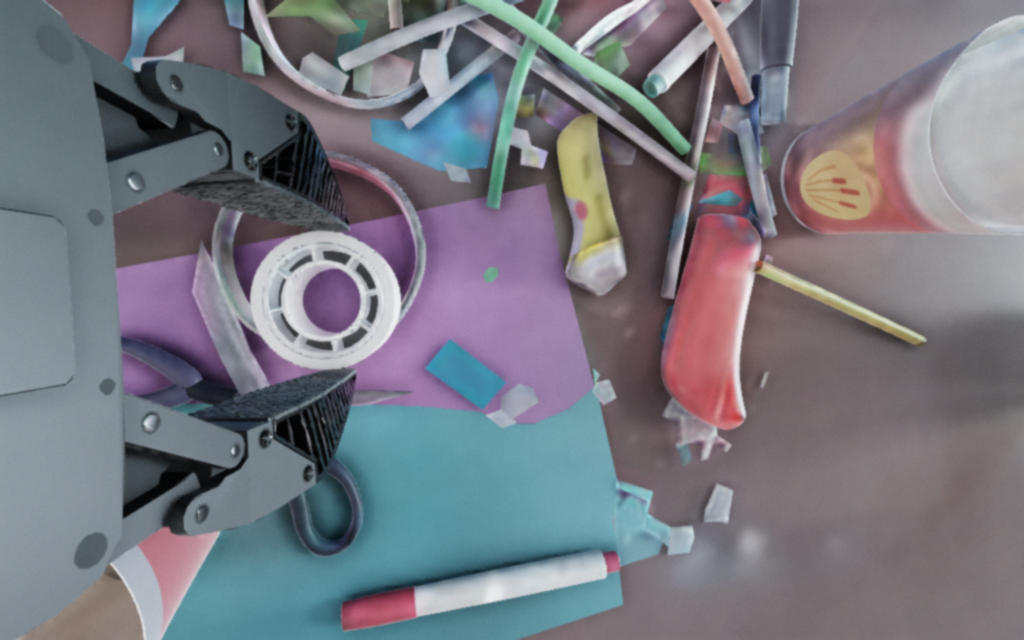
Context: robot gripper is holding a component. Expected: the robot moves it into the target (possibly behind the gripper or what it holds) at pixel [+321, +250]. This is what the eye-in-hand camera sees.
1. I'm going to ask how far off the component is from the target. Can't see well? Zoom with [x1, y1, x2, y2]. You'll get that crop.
[10, 20, 540, 550]
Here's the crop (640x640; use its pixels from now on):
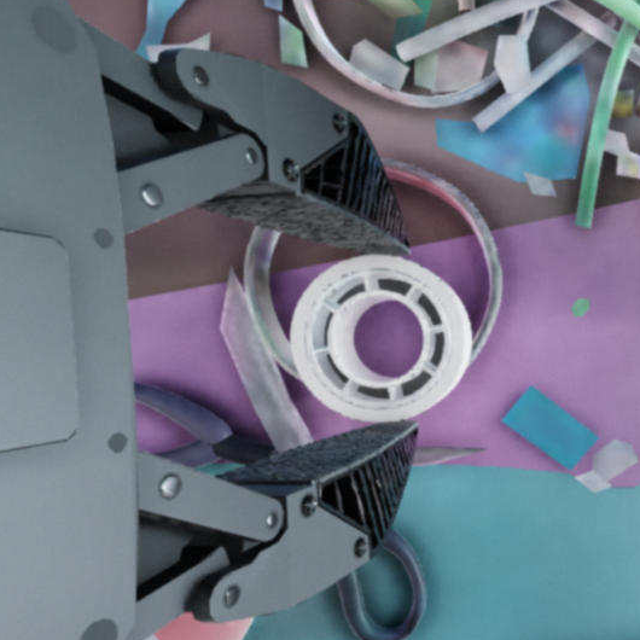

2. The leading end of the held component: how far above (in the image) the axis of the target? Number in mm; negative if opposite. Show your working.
Leading end at (394, 339), target at (376, 278)
Gap along the axis ≈ 8.8 mm
Pushed straight in, it lands at (398, 339)
Its miss has a component of 60.3 px toward the bottom of the picture
Scale that way ≈ 2.83 px/mm
Offset = 60.3 / 2.83 = 21.3 mm
=> -21.3

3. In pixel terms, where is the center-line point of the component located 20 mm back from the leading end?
(379, 339)

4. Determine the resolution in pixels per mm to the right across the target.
3.0

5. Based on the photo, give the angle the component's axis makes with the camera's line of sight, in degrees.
12°

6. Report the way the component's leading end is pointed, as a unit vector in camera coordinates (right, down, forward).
[-0.13, -0.04, 0.99]

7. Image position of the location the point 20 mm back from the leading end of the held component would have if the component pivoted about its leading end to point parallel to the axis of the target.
(383, 339)
